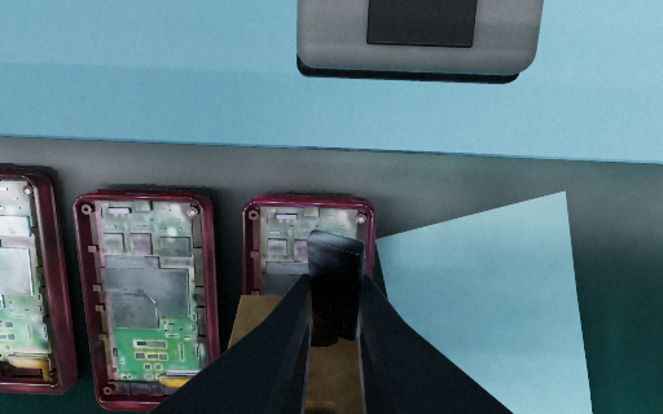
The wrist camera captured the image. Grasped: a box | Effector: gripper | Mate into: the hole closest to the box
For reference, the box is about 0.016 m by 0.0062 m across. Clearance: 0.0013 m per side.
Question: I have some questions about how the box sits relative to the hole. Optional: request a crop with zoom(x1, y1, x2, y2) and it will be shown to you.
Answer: zoom(240, 200, 410, 370)
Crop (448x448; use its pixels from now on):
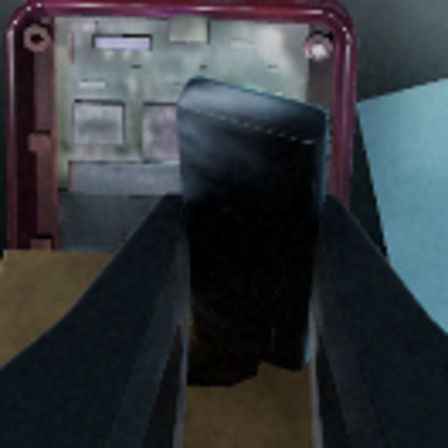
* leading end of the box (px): (251, 343)
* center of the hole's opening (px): (192, 355)
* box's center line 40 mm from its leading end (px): (251, 142)
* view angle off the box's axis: 30°
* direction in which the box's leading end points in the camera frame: [0.01, 0.75, 0.66]
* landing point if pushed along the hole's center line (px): (250, 359)
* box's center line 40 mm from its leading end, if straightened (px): (258, 144)
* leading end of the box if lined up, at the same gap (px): (191, 339)
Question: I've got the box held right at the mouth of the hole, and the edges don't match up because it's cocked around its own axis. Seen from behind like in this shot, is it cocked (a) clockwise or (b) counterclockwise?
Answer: a
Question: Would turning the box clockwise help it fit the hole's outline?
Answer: No.
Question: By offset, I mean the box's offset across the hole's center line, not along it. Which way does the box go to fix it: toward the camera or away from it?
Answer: Away from the camera, 0.8 mm.
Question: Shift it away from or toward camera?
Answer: Away
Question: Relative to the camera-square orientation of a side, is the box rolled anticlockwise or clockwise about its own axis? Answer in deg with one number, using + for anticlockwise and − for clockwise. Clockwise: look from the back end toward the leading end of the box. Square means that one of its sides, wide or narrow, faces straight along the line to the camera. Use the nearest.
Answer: -19
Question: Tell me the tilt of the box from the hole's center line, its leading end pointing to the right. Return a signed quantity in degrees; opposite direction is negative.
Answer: 1
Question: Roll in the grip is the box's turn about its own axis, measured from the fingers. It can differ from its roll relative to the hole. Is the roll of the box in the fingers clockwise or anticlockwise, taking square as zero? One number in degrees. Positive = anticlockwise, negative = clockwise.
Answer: -19
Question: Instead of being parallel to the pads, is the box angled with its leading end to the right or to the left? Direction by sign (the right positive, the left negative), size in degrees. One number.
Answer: 0
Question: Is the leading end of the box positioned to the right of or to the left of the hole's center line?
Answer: right
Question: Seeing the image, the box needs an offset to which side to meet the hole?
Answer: The left
